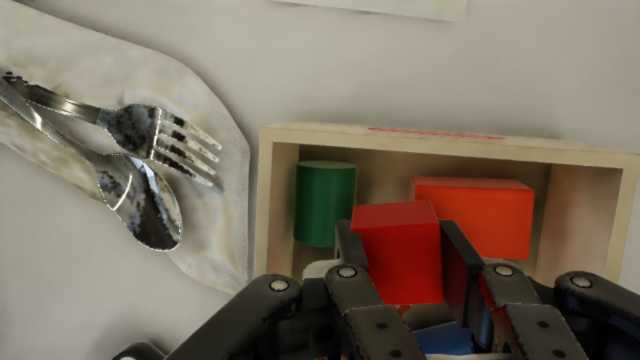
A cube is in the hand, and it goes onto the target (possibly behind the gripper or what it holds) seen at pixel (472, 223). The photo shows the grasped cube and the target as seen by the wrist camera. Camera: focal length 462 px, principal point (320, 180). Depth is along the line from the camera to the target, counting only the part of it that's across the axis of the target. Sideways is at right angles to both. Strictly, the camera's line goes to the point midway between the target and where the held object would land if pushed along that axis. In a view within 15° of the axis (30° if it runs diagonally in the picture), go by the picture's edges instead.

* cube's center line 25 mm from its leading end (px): (397, 262)
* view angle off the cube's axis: 21°
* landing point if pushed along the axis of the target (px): (393, 230)
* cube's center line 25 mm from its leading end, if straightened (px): (397, 256)
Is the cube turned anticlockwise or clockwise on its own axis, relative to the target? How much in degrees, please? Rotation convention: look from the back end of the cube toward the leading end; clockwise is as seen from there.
anticlockwise, 7°
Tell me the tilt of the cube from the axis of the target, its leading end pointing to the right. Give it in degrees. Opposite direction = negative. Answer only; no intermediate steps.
2
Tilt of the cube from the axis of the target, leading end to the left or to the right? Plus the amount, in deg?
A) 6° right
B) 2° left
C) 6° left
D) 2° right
D
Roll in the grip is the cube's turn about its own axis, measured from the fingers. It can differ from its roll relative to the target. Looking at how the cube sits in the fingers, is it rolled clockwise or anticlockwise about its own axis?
anticlockwise
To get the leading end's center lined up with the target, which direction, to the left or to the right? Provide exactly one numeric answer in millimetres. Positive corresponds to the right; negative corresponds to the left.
30
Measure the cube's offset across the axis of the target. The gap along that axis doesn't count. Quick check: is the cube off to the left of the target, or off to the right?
It's off to the left.
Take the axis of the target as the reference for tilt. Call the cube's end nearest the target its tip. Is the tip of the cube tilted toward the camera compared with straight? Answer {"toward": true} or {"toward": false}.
{"toward": true}
